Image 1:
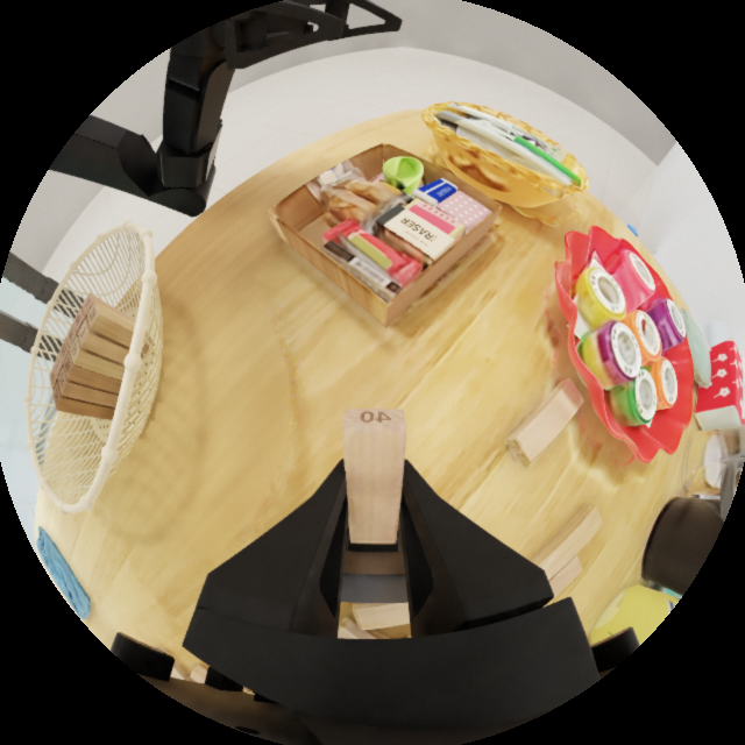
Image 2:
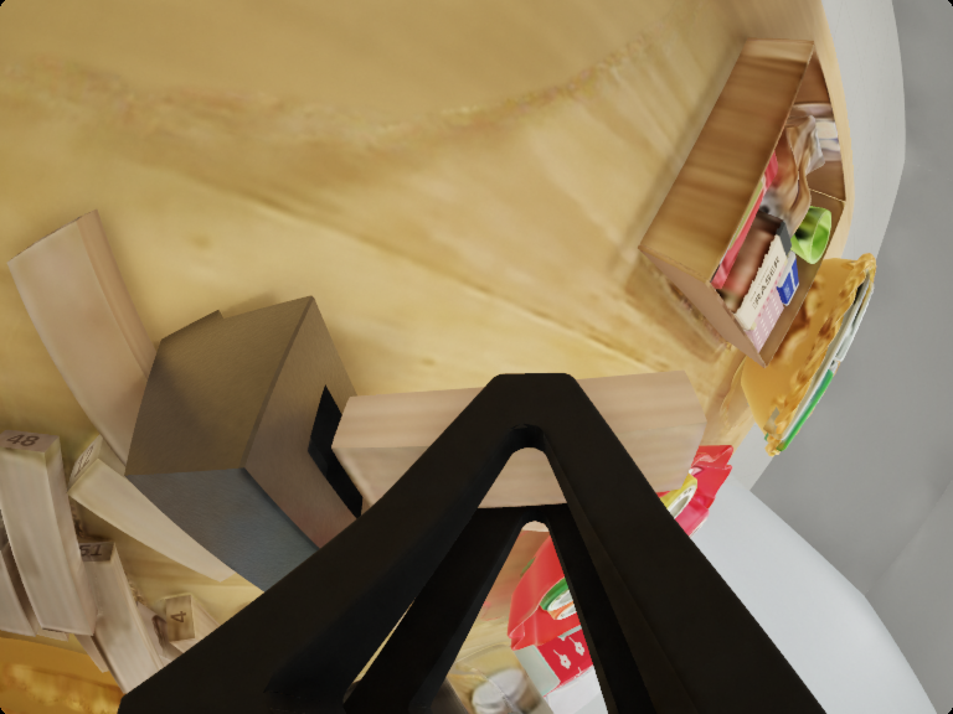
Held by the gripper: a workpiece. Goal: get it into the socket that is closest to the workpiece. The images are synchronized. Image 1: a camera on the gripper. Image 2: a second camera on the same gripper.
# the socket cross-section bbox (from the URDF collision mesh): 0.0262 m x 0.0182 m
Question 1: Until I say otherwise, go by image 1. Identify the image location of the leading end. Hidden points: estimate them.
[373, 533]

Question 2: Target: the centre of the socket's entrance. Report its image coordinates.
[373, 539]

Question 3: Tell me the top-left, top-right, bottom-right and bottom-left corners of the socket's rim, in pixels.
[348, 526], [398, 527], [400, 551], [344, 550]

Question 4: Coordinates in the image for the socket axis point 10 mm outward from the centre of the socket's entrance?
[373, 525]

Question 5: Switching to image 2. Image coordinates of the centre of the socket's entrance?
[341, 456]

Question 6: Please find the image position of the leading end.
[358, 454]

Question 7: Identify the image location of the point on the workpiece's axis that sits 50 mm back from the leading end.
[606, 441]

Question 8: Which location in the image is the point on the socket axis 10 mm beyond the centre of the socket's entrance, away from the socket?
[386, 450]

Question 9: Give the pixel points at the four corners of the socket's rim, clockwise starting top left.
[325, 382], [367, 460], [360, 524], [306, 451]

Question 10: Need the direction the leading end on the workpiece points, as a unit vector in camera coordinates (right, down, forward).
[-0.99, 0.09, 0.13]

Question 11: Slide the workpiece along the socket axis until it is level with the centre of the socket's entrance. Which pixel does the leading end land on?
[342, 456]

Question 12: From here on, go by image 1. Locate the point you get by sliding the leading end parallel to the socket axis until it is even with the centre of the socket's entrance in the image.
[373, 538]

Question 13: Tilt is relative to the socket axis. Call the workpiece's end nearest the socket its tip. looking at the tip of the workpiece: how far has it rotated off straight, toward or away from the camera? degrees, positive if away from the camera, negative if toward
+8°

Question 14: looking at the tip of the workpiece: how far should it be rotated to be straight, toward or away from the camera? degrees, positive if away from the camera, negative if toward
-8°

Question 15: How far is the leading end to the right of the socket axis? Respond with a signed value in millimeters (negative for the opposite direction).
0.1

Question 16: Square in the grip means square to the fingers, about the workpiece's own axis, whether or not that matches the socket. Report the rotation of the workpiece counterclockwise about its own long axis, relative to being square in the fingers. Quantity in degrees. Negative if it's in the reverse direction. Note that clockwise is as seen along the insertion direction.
-1

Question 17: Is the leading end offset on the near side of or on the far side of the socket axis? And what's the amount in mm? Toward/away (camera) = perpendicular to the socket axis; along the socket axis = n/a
far side, 0.1 mm

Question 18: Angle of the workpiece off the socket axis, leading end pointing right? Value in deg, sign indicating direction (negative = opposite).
0

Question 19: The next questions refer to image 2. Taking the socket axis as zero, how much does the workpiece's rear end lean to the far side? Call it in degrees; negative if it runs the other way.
-5
